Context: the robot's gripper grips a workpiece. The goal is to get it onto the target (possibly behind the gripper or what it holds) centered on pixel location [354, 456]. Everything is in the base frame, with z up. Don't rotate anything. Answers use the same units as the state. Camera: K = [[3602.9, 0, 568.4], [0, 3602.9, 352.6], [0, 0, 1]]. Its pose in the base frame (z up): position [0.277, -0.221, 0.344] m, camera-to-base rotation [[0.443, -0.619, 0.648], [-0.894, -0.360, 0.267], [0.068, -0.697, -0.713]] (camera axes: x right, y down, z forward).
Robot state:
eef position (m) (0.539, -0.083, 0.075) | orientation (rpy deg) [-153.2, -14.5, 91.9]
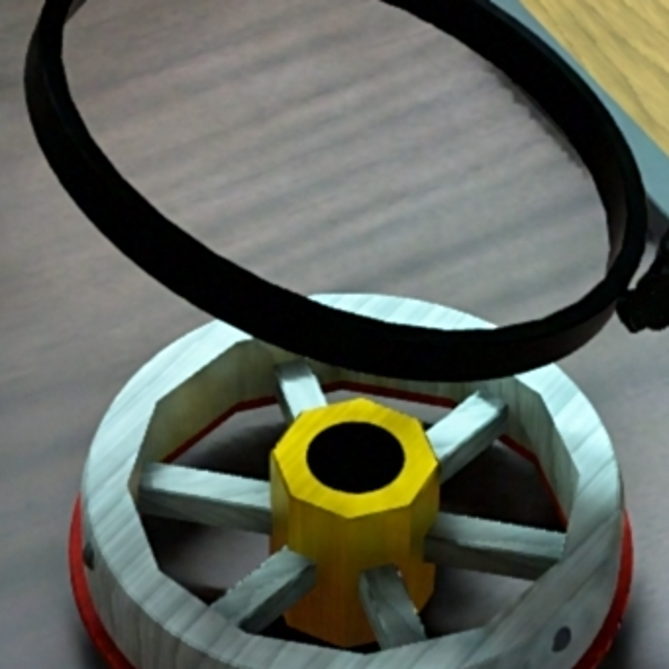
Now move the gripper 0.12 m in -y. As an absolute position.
(0.539, -0.203, 0.075)
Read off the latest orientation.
[-153.2, -14.5, 91.9]
